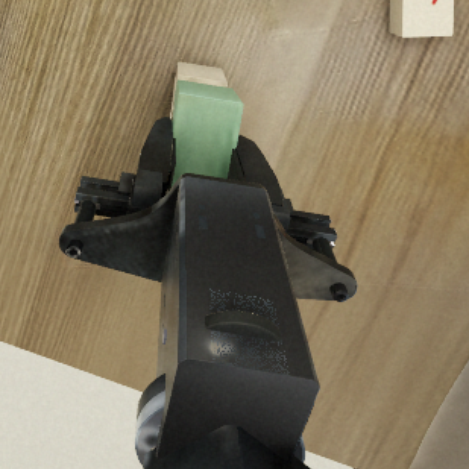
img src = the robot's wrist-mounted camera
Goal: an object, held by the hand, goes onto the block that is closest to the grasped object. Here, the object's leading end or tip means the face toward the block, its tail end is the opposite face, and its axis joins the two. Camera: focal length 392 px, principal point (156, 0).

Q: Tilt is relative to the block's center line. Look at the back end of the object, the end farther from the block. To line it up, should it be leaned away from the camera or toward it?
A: Away
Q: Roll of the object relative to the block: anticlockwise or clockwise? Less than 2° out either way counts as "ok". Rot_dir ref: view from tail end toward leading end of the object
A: ok
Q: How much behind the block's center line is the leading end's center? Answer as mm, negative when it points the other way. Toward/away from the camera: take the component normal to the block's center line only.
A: -4
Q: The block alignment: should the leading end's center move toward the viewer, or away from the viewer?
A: Away
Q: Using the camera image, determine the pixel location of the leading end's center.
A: (196, 138)
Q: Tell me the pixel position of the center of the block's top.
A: (194, 128)
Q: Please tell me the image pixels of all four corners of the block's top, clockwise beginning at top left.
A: (177, 74), (228, 82), (211, 180), (161, 172)
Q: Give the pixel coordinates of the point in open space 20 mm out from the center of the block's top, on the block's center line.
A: (196, 144)
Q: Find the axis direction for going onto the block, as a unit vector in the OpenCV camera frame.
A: [0.05, -0.12, 0.99]
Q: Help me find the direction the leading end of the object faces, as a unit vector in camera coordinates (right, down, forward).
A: [0.03, -0.04, 1.00]
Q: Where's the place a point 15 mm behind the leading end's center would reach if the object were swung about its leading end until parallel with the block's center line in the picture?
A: (197, 153)
